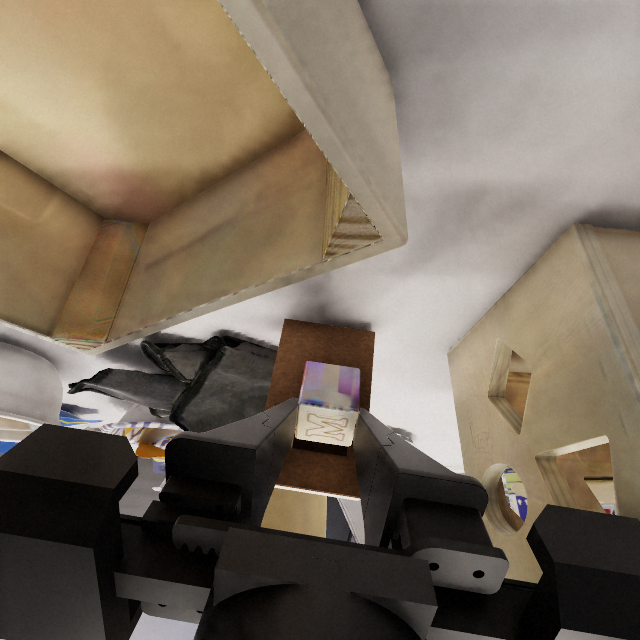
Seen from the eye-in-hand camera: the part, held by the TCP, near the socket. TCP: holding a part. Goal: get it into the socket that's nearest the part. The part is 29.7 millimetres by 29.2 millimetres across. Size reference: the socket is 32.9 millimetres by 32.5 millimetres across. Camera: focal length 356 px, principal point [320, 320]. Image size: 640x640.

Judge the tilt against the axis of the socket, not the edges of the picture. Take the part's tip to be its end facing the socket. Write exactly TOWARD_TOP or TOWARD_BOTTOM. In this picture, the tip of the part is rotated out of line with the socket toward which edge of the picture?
TOWARD_BOTTOM
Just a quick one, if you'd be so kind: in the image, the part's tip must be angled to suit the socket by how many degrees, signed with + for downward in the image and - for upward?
-22°
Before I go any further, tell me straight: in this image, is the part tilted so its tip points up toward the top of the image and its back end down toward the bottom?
No
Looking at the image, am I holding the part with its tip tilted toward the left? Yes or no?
Yes
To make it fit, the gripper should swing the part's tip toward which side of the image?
Right
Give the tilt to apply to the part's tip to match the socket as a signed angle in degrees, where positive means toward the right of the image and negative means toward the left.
+3°
